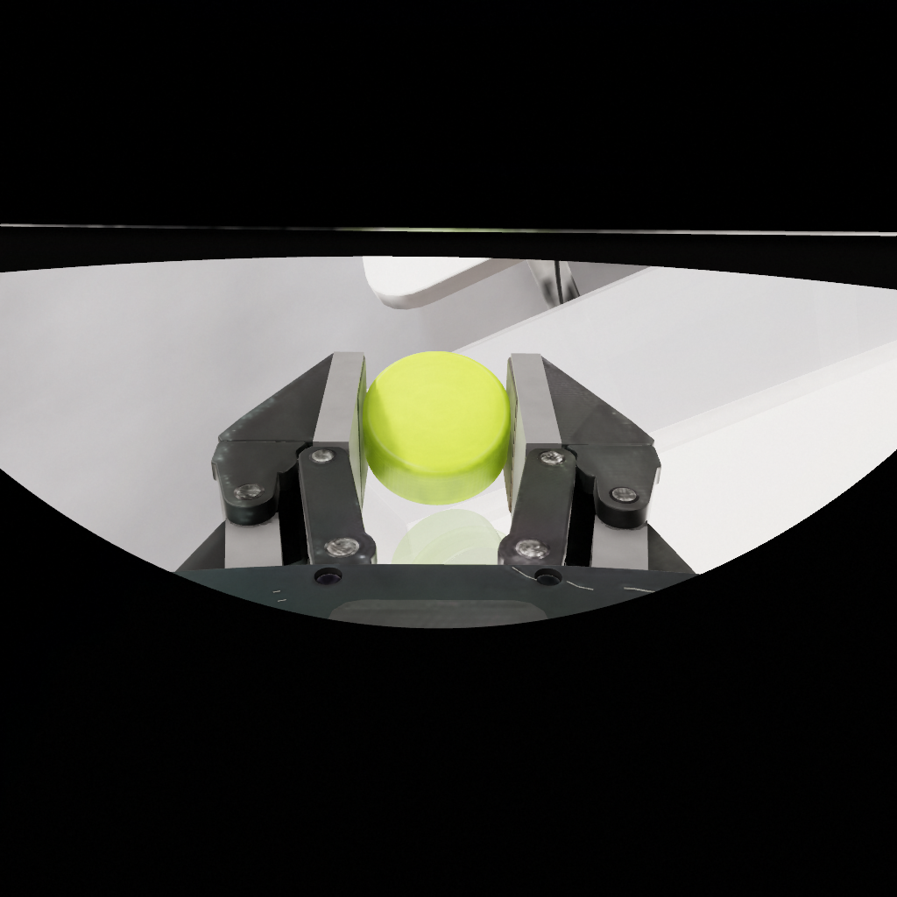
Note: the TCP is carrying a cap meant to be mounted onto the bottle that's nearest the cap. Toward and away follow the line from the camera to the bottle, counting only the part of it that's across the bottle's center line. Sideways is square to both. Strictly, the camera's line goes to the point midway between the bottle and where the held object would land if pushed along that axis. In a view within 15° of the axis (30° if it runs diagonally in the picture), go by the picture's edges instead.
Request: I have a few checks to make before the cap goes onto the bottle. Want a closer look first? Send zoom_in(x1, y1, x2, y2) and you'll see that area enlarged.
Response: zoom_in(260, 310, 680, 730)
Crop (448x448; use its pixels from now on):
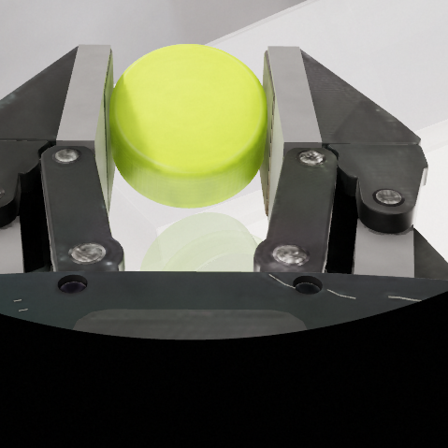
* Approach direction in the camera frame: [0.38, 0.57, 0.73]
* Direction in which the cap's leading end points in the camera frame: [-0.02, 0.52, 0.86]
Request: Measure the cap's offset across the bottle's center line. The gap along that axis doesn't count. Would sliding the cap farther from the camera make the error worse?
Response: Yes
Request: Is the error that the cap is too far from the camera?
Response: Yes
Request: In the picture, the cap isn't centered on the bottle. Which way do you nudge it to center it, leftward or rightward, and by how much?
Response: Leftward, 13.4 mm
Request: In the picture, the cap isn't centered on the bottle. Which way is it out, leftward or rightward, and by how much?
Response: Rightward, 13.4 mm
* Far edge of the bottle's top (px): (168, 226)
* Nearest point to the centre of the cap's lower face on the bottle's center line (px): (152, 210)
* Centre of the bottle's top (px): (196, 266)
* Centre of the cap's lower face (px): (188, 139)
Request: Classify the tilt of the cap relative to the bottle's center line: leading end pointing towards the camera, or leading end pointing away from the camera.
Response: Away
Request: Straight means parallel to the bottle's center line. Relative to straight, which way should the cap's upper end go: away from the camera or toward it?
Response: Its upper end should go away from the camera.
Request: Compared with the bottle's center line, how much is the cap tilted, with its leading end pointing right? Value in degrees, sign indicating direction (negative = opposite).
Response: -16
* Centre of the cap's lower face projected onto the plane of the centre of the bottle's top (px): (228, 198)
